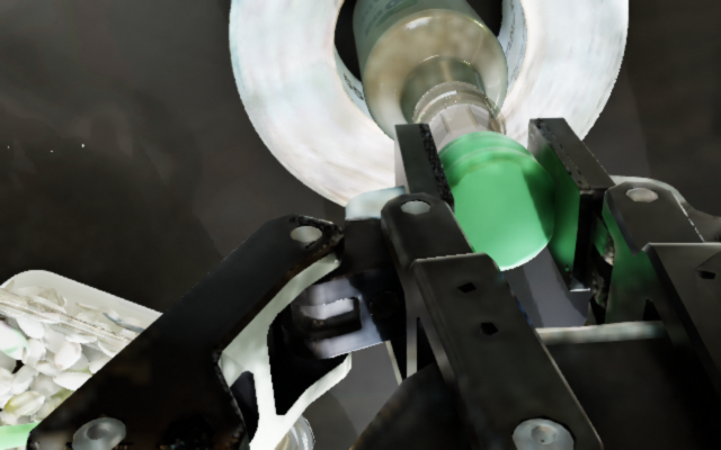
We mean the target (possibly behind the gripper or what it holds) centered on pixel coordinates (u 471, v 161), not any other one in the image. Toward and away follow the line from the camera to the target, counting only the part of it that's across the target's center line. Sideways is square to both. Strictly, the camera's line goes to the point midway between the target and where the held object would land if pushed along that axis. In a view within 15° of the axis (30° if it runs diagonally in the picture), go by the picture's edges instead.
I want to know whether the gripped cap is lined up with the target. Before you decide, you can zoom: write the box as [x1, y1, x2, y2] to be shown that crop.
[330, 0, 610, 280]
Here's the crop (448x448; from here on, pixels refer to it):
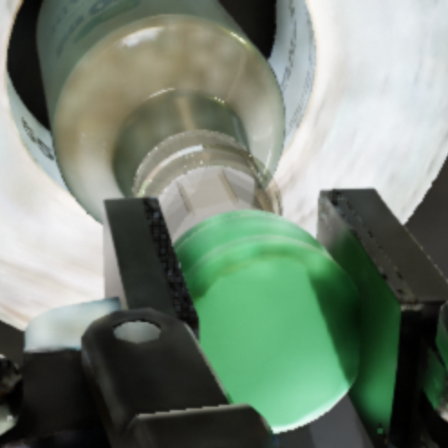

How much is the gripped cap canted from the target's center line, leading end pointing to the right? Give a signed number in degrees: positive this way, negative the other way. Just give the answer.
-3.0

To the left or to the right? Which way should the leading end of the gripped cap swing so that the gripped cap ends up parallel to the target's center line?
right

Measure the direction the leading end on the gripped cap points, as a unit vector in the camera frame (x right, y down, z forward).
[-0.05, -0.36, 0.93]

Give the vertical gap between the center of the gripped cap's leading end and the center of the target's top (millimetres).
27.2 mm

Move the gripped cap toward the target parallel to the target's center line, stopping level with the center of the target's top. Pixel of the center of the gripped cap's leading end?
[208, 225]

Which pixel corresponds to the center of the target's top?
[226, 259]

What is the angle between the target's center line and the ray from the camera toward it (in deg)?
25.5°

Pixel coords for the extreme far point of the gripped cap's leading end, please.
[274, 373]

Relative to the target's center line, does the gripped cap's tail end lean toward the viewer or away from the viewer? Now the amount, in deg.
toward, 5.8°

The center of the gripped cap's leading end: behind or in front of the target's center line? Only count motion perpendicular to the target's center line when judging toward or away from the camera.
in front

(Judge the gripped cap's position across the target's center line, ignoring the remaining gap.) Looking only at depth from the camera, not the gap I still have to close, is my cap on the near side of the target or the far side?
It's on the near side.

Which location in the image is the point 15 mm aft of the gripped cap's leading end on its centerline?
[264, 335]

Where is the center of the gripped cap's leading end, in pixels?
[240, 298]
